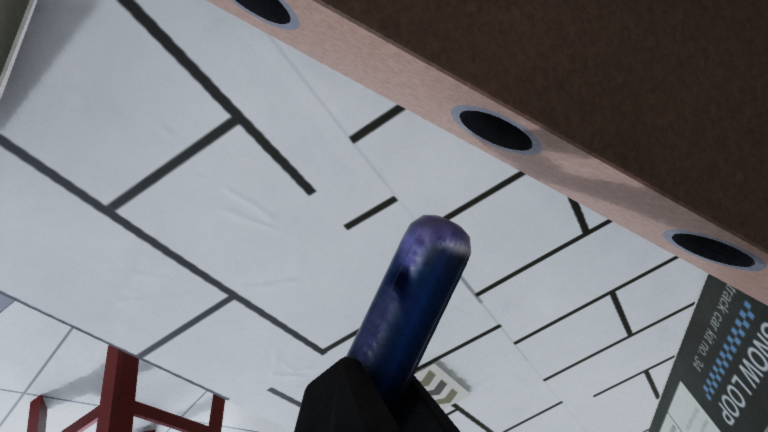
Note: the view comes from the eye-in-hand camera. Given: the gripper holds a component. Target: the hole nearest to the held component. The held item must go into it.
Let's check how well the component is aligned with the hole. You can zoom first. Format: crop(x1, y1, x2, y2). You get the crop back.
crop(310, 20, 660, 370)
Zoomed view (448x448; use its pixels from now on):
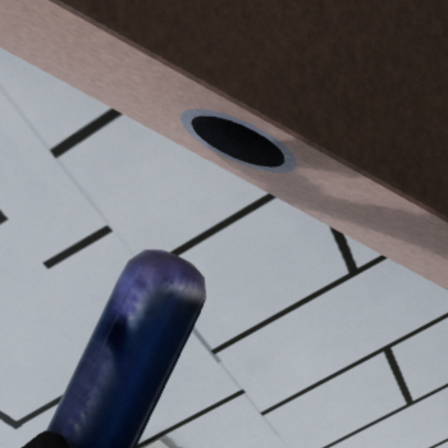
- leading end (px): [177, 257]
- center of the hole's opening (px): [237, 142]
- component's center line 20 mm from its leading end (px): [125, 366]
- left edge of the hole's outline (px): [191, 121]
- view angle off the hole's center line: 71 degrees
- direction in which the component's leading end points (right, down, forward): [0.43, -0.90, 0.02]
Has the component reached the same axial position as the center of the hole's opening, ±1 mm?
no
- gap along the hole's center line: 20.0 mm
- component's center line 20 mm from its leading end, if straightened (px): [123, 366]
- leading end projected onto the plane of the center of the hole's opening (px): [229, 151]
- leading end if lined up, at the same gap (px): [182, 254]
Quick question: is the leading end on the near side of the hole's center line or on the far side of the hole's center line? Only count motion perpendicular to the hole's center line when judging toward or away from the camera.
far side
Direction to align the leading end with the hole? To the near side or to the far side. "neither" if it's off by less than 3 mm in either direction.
near side
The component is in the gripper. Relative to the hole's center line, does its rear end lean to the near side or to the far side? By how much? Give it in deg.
4 degrees to the far side
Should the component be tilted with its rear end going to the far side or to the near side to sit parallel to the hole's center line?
near side
